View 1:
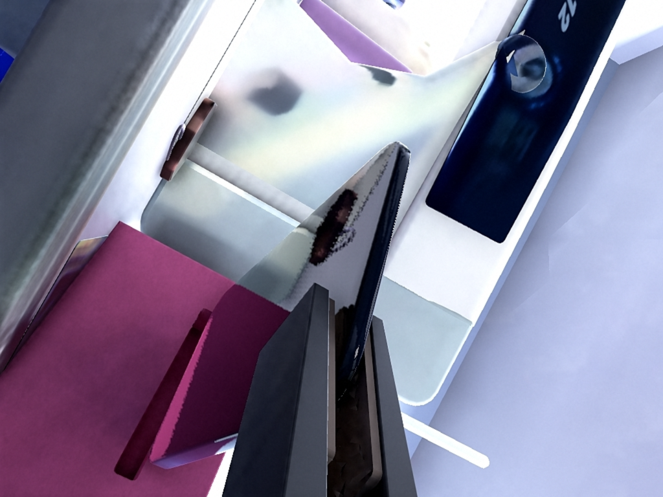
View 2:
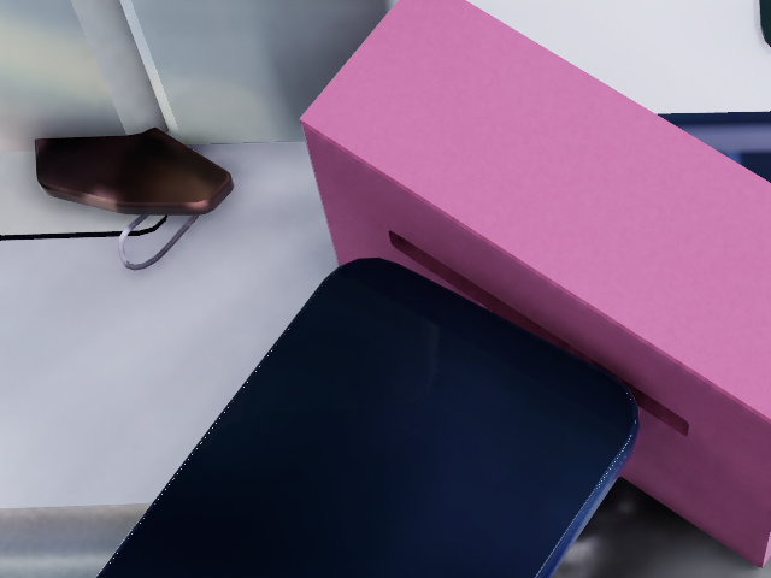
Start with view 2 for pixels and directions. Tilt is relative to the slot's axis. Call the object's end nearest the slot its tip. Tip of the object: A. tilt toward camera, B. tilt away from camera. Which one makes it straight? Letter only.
A
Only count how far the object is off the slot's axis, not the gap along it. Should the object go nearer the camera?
No
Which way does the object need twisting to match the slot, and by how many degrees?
Clockwise, 4°
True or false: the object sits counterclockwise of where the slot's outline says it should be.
True.
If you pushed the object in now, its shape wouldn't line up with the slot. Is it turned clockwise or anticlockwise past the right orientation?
It's turned anticlockwise past it.
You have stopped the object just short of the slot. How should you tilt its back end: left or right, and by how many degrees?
Left, 2°
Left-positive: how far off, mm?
6.7 mm
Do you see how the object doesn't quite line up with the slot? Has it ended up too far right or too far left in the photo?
It's ended up too far left.
